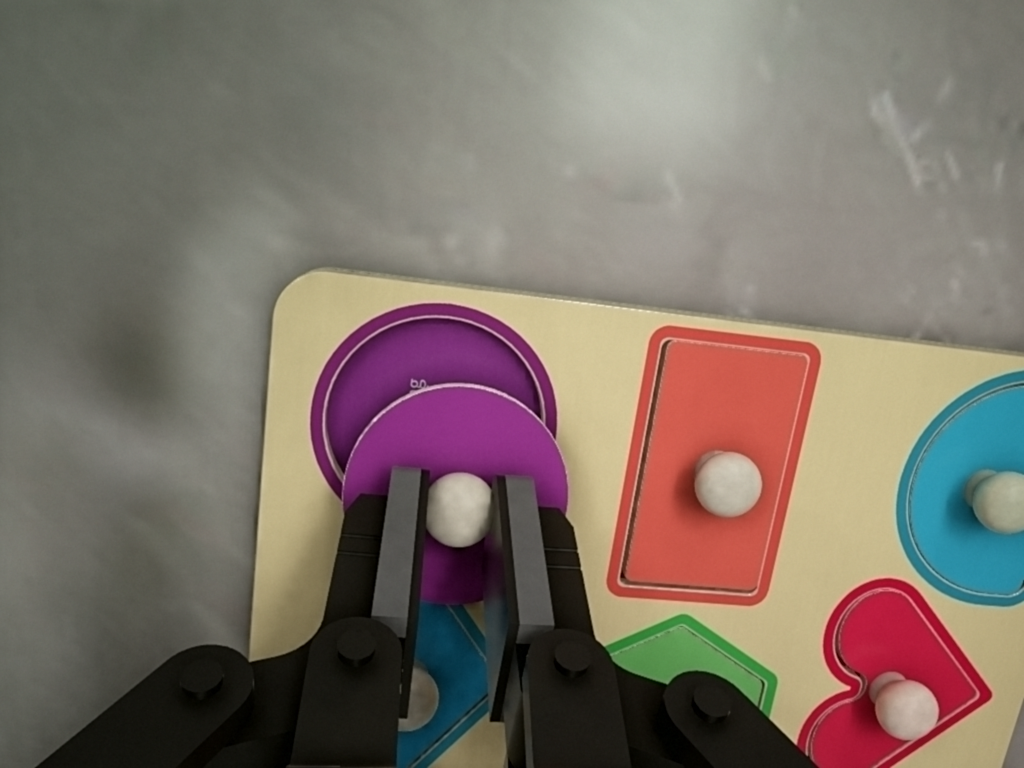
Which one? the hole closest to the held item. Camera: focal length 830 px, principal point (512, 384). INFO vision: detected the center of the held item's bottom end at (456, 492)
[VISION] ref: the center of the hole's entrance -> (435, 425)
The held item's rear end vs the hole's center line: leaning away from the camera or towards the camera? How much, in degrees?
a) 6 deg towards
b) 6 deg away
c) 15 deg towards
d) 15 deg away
a
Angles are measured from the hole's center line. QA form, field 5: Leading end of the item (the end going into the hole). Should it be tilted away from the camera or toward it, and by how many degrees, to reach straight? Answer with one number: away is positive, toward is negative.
-6°
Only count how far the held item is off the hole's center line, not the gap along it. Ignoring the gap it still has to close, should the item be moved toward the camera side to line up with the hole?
Yes
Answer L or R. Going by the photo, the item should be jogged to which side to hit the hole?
L
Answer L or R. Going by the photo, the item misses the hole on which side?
R
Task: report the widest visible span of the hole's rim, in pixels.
219 px
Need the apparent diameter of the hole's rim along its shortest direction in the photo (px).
206 px
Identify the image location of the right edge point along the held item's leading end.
(565, 480)
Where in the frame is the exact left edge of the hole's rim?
(324, 436)
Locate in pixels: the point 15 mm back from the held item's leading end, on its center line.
(460, 516)
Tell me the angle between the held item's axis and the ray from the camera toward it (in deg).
16 deg
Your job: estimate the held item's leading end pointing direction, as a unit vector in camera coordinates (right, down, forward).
[-0.12, -0.15, 0.98]
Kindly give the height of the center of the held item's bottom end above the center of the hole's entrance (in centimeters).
1.01 cm
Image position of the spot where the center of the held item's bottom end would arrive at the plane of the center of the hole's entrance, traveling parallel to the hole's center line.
(454, 474)
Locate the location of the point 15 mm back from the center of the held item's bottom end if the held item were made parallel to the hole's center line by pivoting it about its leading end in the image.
(460, 525)
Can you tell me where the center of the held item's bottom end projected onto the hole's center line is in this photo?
(436, 441)
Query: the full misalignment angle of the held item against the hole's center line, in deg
6 deg
